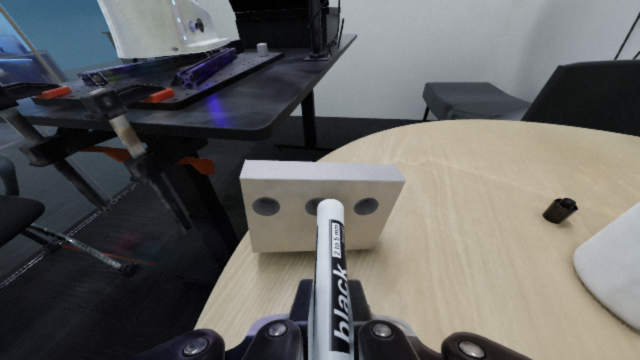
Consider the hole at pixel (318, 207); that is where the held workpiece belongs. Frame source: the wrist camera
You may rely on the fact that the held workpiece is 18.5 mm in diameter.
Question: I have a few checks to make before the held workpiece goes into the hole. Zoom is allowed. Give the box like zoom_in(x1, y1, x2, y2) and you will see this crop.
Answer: zoom_in(260, 140, 430, 310)
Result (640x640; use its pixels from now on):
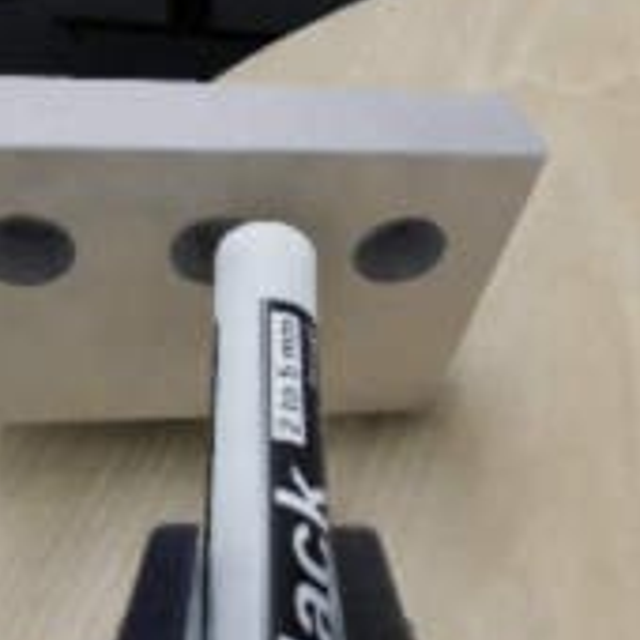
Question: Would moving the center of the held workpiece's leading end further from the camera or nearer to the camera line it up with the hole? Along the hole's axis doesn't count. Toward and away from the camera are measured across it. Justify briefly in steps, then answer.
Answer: Leading end at (265, 255), hole at (218, 252)
Gap along the axis ≈ 12.9 mm
Pushed straight in, it lands at (256, 208)
Its miss has a component of 37.1 px nearer to the camera
Scale that way ≈ 3.41 px/mm
Offset = 37.1 / 3.41 = 10.9 mm
Answer: Further
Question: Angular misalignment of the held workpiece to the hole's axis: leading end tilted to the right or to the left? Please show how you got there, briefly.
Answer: Leading end at (265, 255)
50 mm back along its center line: (266, 520)
If it were straight, that would be at (315, 520)
The difference has a component of 48.2 px to the left
At about 7.21 px/mm, that's 48.2 / 7.21 = 6.7 mm
Its rear end leans asin(6.7 / 50) = 8° that way, so its leading end points to the right
Answer: Right
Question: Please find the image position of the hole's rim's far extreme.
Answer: (224, 284)
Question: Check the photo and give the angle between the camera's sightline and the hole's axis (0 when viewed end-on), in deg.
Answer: 47
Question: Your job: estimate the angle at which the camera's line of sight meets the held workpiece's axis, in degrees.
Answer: 47
